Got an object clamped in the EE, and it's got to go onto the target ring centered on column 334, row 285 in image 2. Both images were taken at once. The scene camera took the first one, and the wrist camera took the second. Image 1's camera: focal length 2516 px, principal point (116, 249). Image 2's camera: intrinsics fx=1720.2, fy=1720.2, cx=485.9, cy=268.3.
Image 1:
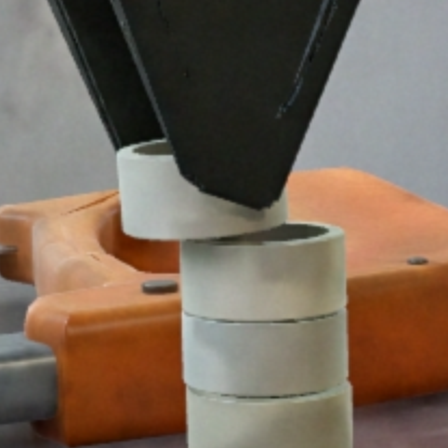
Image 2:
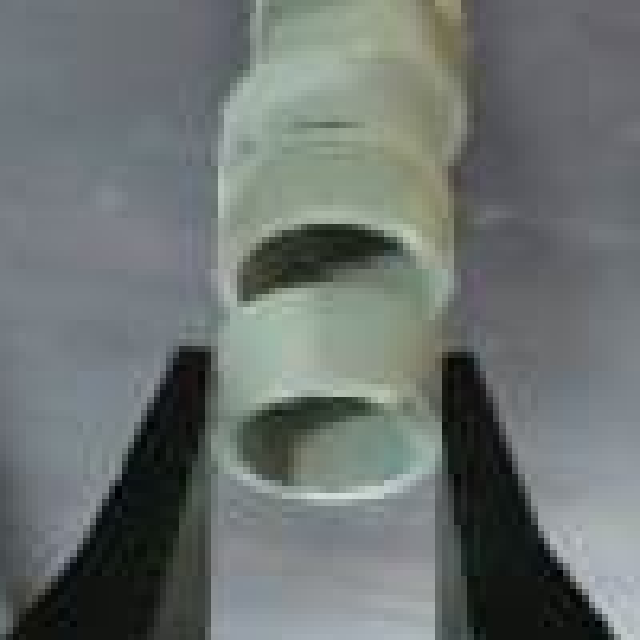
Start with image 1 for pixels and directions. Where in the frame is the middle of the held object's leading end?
(205, 225)

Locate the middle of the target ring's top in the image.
(262, 231)

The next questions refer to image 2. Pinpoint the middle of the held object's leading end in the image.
(332, 348)

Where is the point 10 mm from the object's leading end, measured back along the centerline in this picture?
(329, 442)

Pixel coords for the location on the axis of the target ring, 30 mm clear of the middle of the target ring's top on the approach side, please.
(328, 586)

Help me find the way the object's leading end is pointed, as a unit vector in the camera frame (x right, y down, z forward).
[-0.03, -0.81, 0.58]

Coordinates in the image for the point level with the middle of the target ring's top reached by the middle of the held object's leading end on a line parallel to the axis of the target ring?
(332, 336)

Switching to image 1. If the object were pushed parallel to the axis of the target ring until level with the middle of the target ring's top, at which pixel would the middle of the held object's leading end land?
(206, 235)

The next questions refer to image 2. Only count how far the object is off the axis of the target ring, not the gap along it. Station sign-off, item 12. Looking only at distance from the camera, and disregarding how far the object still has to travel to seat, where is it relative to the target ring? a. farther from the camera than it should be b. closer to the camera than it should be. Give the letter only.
a

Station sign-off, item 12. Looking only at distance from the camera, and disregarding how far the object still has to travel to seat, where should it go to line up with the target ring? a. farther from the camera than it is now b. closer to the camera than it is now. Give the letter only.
b

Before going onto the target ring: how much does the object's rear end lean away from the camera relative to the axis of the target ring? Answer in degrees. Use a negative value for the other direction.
+3

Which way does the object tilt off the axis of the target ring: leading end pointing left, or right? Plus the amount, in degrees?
0°

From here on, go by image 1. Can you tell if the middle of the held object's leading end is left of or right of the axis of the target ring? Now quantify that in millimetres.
7 mm left

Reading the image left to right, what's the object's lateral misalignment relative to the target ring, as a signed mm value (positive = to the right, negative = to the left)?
-7 mm

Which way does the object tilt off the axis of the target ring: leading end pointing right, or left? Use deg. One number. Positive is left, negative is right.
-3

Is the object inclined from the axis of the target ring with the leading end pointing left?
No
